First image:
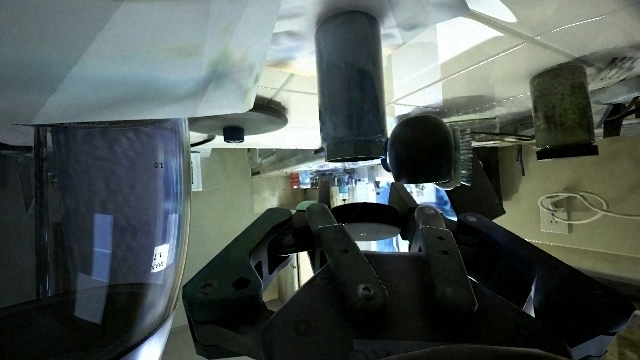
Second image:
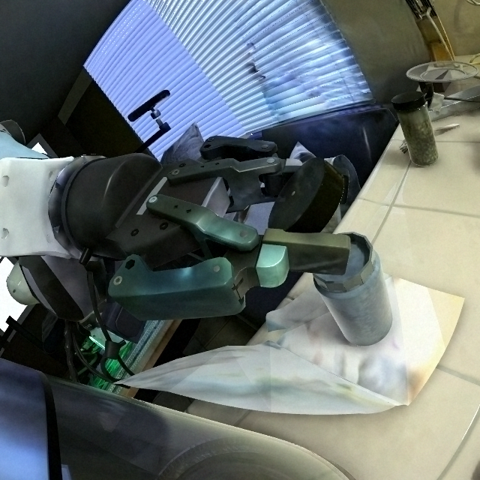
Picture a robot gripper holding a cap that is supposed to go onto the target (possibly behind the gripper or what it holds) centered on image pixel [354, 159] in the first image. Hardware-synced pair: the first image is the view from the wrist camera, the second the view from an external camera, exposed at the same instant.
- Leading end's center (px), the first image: (362,214)
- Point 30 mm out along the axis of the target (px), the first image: (357,206)
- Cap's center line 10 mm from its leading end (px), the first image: (362,230)
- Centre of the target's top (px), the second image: (340,255)
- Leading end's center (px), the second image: (313,207)
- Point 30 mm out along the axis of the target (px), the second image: (321,216)
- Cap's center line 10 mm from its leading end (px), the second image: (297,196)
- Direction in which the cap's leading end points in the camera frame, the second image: [0.85, 0.48, 0.24]
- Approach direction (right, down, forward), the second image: [0.54, 0.68, 0.49]
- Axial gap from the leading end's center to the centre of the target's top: 35.0 mm
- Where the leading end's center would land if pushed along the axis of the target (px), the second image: (335,254)
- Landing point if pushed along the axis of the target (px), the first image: (358,159)
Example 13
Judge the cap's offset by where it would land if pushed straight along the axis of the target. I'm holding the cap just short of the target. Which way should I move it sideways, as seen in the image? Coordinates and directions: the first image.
Left.
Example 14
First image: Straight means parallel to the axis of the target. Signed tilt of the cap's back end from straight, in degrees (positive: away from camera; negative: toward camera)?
-26.0°
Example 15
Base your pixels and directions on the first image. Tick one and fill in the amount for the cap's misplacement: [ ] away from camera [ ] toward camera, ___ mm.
Toward camera, 2.6 mm
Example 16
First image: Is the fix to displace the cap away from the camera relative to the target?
Yes
